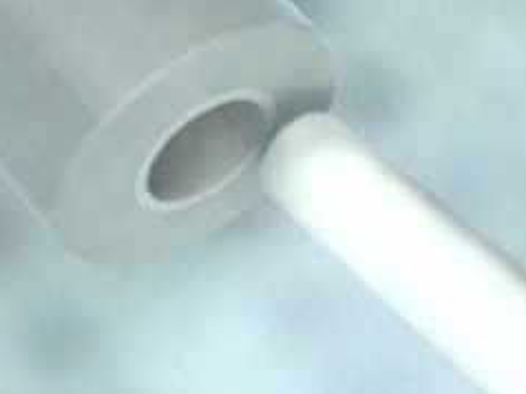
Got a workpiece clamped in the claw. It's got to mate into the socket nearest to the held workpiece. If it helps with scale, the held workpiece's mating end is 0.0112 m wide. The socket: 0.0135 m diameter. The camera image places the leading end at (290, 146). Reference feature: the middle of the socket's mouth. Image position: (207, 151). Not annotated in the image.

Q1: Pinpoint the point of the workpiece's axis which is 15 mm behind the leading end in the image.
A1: (398, 235)
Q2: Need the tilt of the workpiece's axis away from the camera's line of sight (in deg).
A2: 63 degrees
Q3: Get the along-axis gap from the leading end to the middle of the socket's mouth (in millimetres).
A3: 4 mm
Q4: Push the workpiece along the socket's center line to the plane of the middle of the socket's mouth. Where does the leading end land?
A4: (265, 119)
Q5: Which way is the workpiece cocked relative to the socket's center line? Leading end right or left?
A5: left
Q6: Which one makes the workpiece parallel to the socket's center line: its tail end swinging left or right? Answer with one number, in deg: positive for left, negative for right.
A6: 7
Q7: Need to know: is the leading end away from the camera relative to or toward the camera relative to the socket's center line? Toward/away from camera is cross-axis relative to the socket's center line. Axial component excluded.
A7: away
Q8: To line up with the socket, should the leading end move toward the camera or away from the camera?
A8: toward
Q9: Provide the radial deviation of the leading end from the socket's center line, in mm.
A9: 7 mm
